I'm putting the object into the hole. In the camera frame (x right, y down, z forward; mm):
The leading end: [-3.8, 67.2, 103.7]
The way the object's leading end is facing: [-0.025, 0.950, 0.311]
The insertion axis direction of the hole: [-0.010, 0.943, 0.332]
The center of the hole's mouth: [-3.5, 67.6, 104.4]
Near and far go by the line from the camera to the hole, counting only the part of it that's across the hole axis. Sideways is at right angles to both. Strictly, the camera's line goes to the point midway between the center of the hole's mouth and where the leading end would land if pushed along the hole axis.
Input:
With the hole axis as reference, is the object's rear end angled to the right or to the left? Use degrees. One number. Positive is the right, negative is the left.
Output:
1
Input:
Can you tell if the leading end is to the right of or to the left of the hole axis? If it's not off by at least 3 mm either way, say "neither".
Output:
neither
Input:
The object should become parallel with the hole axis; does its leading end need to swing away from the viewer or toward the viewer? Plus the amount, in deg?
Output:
Away, 1°
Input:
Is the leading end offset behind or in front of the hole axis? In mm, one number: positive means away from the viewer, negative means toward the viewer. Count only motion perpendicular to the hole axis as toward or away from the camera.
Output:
-0.5
